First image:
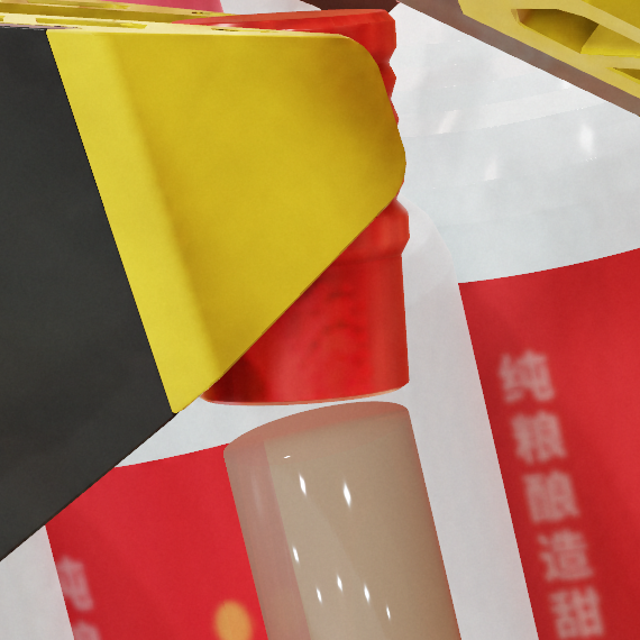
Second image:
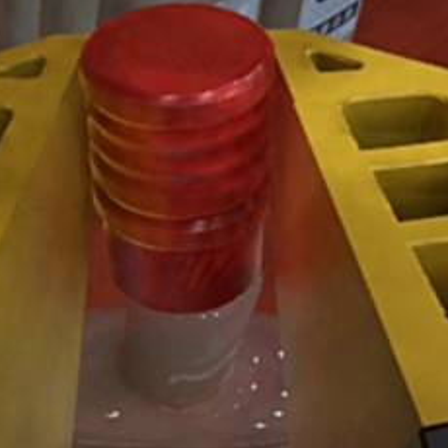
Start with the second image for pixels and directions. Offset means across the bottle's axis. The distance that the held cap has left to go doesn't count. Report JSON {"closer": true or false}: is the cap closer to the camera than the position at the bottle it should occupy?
{"closer": true}

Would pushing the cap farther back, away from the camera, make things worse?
No

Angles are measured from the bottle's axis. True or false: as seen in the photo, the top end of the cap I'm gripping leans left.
True

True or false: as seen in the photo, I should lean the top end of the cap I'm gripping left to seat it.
False

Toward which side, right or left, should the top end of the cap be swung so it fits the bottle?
right

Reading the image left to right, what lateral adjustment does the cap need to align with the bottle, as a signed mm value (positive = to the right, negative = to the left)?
+2.2 mm

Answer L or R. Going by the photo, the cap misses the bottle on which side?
L

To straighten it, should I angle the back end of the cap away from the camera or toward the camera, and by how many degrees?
Toward the camera, 8 degrees

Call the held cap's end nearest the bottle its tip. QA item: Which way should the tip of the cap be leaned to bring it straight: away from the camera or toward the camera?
The tip should be leaned 8° away from the camera.

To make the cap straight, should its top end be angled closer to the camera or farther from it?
It should be angled closer to the camera.
